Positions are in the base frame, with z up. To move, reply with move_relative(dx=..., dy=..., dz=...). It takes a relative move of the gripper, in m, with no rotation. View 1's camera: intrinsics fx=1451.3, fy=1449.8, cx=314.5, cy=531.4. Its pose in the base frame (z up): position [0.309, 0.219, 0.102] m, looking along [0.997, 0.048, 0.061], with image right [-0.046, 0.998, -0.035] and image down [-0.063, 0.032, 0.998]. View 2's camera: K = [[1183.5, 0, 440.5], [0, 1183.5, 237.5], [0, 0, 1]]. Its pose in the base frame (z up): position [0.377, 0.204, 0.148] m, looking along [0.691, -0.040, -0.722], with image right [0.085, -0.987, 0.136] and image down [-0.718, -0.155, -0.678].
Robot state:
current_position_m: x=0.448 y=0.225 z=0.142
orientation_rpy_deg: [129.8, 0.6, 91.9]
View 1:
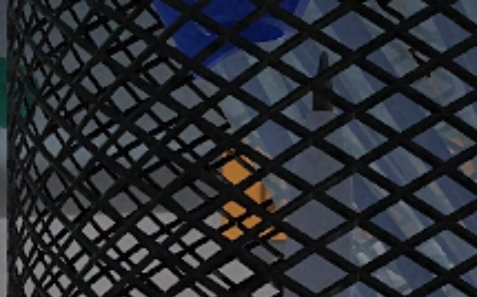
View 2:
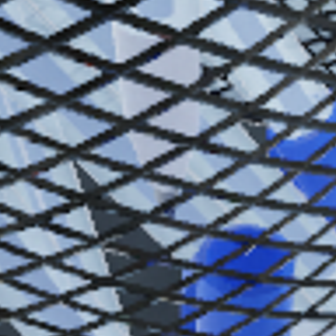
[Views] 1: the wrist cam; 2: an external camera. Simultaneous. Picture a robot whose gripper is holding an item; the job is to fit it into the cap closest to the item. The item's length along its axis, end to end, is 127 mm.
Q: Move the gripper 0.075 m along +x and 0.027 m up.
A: move_relative(dx=0.075, dy=0.000, dz=0.027)
